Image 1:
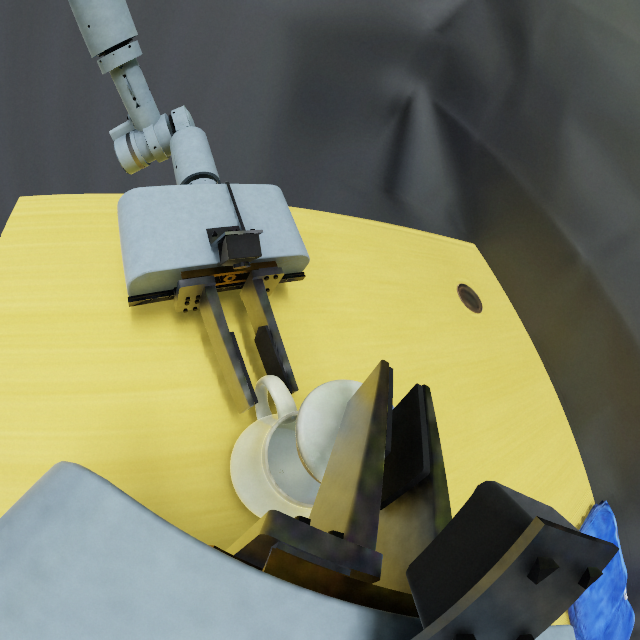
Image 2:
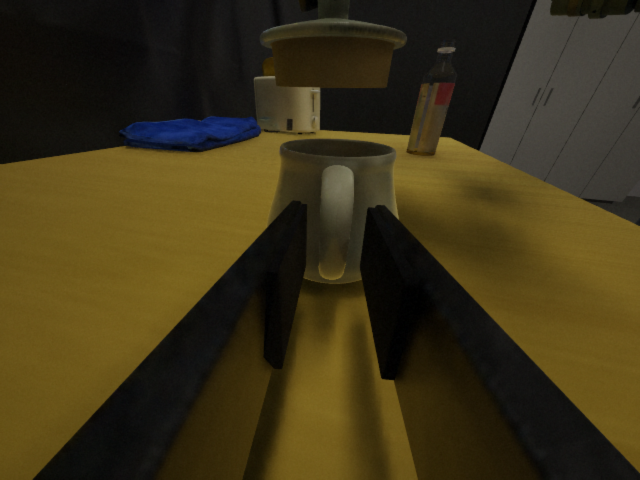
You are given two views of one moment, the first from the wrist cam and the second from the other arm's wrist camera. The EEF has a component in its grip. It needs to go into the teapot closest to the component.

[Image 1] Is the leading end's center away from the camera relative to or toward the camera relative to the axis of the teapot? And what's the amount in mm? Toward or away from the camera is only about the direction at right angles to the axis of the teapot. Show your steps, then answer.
Image 1: leading end at (341, 444), teapot at (315, 457)
Image 2: leading end at (331, 86), teapot at (337, 146)
Let g be the gap along the axis, d the offset away from image 1's camera, and s the offset downward in image 1
s ≈ -0.1 mm
In image 1 it looks 15.9 mm out along the axis: 0.43 g + 0.9 d = 15.9
In image 2 it looks 26.2 mm out along the axis: 0.99 g + 0.14 s = 26.2
Solving: g = 26.5 mm, d = 5.0 mm
=> away, 5.0 mm
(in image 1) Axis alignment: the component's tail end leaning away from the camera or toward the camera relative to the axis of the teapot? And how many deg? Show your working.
If it were straight, the component would be seen about 30° from end-on
It's seen about 31° from end-on
Its tail end leans 31 - 30 = 1° away from the camera, so its leading end points toward the camera
=> away, 1°
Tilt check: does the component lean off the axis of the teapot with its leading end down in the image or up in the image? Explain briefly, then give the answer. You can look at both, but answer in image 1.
Leading end at (341, 444)
10 mm back along its center line: (350, 438)
If it were straight, that would be at (350, 440)
The difference has a component of 1.4 px up in the image
At about 1.92 px/mm, that's 1.4 / 1.92 = 0.7 mm
Its tail end leans asin(0.7 / 10) = 4° that way, so its leading end points down in the image
=> down
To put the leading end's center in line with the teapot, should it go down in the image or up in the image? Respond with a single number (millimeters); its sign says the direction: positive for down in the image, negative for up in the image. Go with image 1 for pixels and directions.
0.1
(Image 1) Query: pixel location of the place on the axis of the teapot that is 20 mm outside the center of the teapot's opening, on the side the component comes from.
(329, 450)
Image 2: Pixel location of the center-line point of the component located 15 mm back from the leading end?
(332, 45)
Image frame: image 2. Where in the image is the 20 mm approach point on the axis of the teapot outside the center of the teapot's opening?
(340, 103)
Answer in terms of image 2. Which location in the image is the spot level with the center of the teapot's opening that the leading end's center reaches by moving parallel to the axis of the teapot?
(328, 145)
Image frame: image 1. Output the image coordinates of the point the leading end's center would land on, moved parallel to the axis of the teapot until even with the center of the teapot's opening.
(321, 453)
